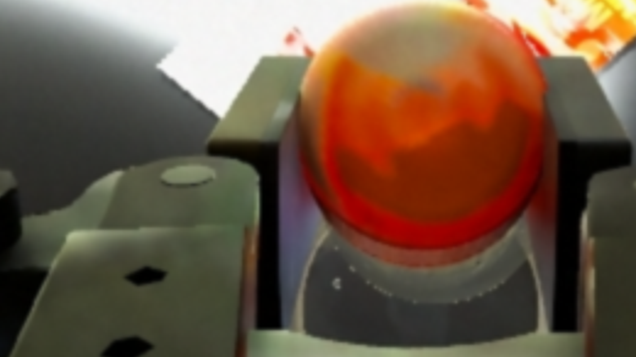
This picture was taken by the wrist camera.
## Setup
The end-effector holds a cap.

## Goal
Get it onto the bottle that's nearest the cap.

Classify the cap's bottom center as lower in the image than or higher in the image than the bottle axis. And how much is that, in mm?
0.2 mm higher
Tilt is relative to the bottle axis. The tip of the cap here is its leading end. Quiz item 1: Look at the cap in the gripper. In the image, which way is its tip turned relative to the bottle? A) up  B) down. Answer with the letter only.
A
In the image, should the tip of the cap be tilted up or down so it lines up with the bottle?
down
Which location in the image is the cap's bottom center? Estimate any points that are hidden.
x=422, y=145
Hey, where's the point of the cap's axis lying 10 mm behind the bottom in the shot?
x=423, y=128
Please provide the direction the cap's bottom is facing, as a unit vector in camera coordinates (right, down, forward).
[-0.02, 0.36, 0.93]
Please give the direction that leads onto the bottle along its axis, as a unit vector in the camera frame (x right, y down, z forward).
[-0.02, 0.41, 0.91]
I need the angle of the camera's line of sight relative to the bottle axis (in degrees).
12
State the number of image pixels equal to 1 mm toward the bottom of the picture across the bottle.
7.1
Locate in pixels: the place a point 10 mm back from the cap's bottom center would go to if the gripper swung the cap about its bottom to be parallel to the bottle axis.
x=423, y=124
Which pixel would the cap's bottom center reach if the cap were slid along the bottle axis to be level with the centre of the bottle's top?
x=421, y=179
